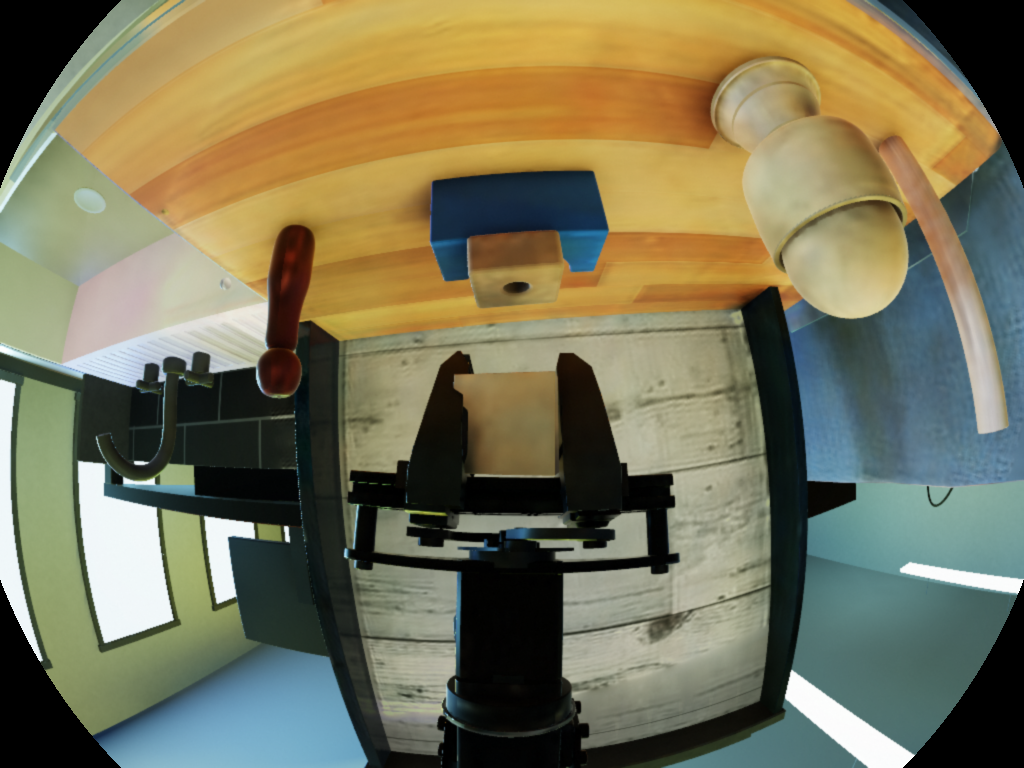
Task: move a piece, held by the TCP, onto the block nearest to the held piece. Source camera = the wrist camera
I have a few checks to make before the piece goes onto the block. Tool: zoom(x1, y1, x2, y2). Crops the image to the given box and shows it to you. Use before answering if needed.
zoom(320, 190, 670, 540)
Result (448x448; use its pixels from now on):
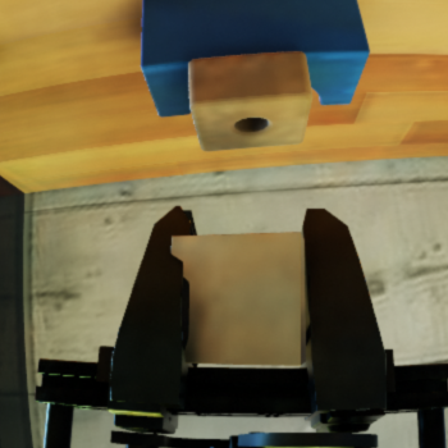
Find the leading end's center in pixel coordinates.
(247, 245)
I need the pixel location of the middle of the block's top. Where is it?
(252, 127)
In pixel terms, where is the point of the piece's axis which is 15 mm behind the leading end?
(246, 305)
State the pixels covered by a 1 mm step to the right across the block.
3.8
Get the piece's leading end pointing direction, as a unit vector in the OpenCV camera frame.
[0.01, -0.99, 0.17]
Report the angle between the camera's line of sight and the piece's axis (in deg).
80
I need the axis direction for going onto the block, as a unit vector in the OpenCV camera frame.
[-0.09, -0.97, 0.21]
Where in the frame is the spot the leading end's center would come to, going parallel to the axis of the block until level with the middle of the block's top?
(237, 131)
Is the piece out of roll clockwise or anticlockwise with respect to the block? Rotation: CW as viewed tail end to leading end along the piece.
Anticlockwise
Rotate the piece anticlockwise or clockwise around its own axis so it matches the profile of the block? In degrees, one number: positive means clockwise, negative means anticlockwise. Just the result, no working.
10
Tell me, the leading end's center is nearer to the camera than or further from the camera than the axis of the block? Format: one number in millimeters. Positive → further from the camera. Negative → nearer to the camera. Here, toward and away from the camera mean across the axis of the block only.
1.6
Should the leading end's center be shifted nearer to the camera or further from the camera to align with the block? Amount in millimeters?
1.6 mm nearer
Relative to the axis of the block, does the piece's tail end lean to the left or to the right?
Left
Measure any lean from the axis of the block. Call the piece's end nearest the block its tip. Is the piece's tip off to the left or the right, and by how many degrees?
The right, 5°
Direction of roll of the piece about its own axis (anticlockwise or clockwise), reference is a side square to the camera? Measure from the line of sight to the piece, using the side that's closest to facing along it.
Anticlockwise
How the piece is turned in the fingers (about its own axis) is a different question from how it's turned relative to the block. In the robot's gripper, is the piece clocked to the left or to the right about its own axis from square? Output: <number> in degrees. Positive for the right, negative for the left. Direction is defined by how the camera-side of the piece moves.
-11
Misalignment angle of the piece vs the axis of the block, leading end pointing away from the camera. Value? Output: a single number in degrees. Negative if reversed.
-2
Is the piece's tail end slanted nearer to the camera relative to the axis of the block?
No
